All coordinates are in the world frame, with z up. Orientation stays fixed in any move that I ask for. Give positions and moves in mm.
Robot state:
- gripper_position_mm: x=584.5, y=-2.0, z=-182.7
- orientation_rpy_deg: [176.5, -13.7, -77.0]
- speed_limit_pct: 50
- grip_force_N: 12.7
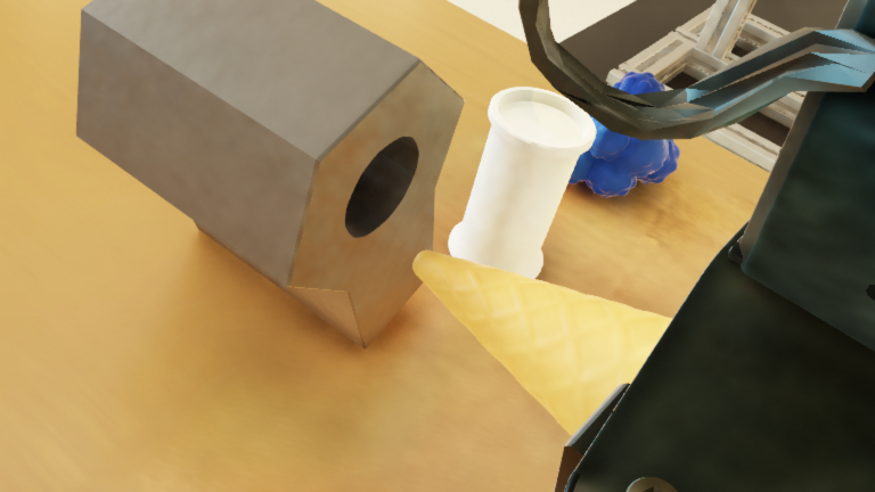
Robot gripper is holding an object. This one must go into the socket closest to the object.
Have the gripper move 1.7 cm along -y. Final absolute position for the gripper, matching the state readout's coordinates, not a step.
x=584.5, y=-19.0, z=-182.7
